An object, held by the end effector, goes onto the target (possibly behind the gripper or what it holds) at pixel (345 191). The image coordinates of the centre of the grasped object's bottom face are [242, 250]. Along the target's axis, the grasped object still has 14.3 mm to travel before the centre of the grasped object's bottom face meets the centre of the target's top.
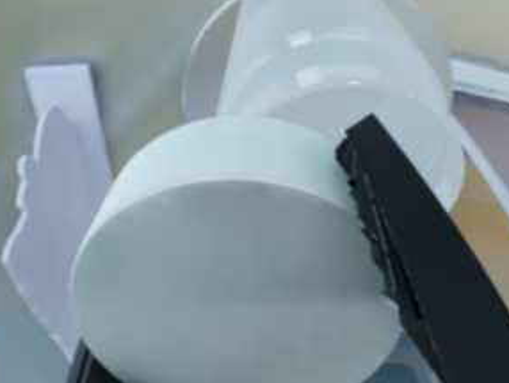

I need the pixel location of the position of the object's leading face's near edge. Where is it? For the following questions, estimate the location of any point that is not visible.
[218, 115]

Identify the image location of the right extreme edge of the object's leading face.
[383, 238]

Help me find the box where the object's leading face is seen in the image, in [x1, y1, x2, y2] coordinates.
[103, 115, 382, 342]

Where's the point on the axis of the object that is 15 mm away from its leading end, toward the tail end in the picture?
[240, 293]

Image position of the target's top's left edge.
[220, 201]

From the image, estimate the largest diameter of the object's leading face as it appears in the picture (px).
279

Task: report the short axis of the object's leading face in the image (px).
227

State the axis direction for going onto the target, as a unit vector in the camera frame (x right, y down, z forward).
[0.00, -0.80, 0.59]

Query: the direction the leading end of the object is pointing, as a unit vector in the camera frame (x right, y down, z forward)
[-0.01, -0.65, 0.76]

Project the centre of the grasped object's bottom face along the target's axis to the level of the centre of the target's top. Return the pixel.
[243, 208]

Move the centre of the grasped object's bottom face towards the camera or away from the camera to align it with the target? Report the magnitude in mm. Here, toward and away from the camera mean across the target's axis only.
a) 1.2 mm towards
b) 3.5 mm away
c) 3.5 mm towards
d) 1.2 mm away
c

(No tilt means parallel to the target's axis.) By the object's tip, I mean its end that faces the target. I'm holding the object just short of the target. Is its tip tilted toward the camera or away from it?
Away from the camera.

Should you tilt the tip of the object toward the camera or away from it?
toward
